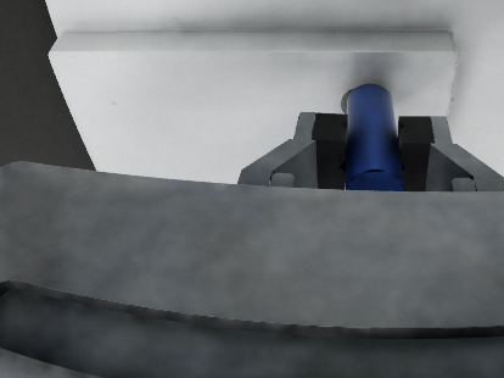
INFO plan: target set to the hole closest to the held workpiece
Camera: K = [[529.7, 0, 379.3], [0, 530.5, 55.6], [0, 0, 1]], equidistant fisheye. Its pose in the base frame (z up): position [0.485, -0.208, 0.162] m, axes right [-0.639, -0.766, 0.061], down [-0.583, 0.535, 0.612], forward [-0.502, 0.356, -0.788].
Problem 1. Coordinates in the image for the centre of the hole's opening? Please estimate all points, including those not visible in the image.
(364, 104)
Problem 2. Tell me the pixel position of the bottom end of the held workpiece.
(369, 103)
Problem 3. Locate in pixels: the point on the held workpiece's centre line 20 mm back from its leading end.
(371, 134)
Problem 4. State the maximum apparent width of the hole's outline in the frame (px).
46
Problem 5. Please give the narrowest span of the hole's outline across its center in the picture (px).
34
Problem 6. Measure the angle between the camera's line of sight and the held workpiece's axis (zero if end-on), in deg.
30
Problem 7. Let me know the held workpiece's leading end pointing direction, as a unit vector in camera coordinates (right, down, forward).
[-0.04, -0.42, 0.91]
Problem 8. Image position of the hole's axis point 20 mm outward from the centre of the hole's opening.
(366, 144)
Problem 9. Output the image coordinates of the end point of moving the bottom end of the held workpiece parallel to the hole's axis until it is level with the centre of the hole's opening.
(369, 95)
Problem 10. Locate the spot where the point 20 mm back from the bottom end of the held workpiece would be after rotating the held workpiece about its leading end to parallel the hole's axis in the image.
(372, 145)
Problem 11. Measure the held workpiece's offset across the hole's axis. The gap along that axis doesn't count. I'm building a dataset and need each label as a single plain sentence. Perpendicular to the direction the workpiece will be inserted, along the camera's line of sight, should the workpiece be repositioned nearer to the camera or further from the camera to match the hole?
It should be repositioned further from the camera.
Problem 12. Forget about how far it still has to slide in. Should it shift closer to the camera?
No
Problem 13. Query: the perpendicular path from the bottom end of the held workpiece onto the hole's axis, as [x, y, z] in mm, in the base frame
[-1.8, 4.1, 0.0]
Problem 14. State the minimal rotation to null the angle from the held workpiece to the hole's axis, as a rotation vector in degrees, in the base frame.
[-7, -11, 0]
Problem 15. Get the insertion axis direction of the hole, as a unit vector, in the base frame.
[0.00, 0.00, -1.00]
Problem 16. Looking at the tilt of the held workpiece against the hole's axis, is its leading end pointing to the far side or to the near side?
Far side
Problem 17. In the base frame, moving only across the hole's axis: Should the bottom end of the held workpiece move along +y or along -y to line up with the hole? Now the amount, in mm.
4.1 mm +y
